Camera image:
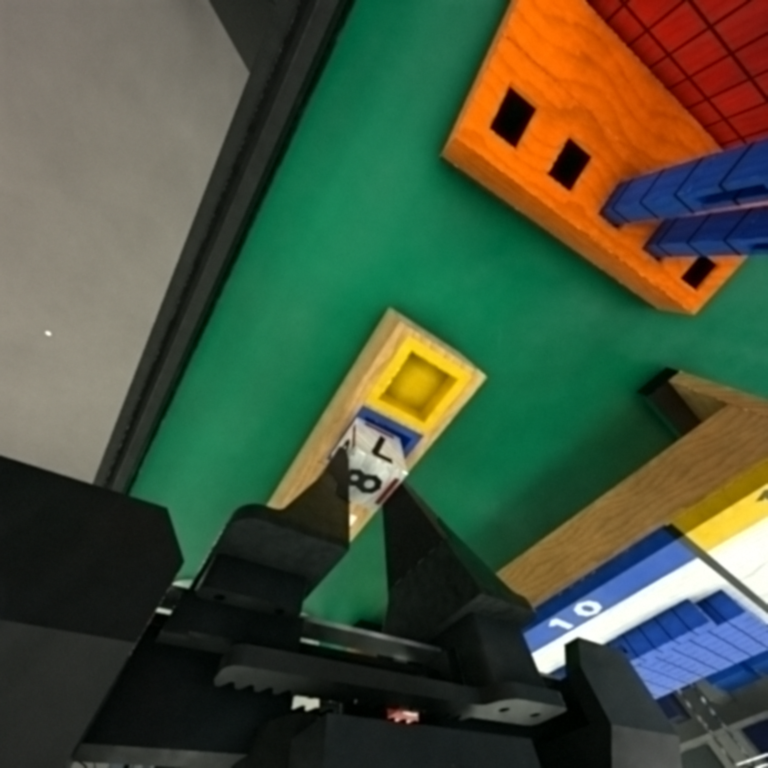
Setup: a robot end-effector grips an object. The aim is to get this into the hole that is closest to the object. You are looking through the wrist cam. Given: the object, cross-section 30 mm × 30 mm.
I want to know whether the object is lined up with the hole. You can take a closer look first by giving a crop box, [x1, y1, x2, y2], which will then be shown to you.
[270, 370, 430, 530]
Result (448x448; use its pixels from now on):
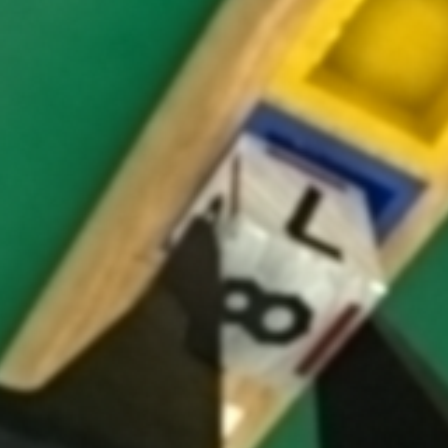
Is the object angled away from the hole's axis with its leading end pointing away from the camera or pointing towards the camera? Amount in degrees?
away, 1°
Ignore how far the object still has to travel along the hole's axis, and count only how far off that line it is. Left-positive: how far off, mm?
5.6 mm
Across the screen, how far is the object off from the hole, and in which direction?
5.6 mm to the left
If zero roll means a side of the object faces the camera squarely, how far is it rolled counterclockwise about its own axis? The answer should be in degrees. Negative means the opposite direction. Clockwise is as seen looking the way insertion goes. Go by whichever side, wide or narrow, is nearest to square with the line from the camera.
-33
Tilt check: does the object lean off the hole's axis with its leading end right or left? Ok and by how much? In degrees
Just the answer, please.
right, 1°
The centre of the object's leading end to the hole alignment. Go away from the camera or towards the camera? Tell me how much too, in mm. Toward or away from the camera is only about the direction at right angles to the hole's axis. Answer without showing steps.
away, 2.5 mm
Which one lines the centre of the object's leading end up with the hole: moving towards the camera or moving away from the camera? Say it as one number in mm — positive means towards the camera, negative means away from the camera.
-2.5
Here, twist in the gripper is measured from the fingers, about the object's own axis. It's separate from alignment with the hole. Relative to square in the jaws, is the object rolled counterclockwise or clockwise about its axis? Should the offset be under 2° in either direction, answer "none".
none
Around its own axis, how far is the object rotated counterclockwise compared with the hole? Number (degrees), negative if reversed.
-1
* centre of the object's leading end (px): (268,212)
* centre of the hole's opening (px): (294,216)
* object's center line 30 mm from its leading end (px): (271,316)
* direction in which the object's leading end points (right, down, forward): [-0.08, -0.40, 0.91]
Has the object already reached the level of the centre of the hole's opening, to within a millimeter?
yes
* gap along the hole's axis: 1.0 mm
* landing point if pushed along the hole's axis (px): (268,209)
